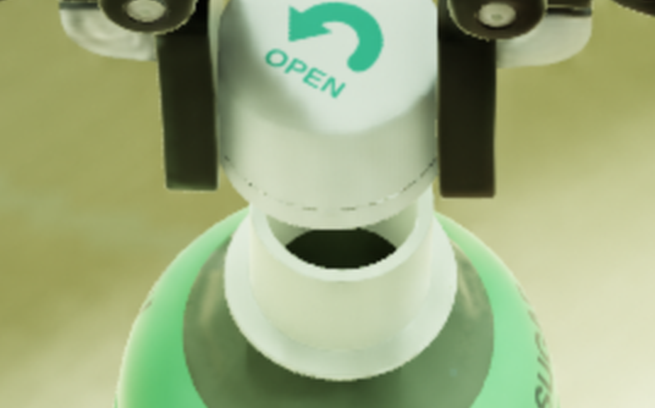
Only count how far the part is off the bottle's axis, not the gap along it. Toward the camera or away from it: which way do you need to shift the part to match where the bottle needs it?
Away
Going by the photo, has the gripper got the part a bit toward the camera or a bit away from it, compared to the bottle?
A bit toward the camera, 6.1 mm.
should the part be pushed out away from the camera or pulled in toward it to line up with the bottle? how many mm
pushed out away from the camera, 6.1 mm
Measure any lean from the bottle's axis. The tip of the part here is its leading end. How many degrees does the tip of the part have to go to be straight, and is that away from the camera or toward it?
4°, away from the camera
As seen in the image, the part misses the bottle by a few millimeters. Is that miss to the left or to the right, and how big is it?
To the left, 1.4 mm
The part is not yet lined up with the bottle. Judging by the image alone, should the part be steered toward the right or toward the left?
Toward the right
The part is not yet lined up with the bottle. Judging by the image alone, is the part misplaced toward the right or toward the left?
Toward the left
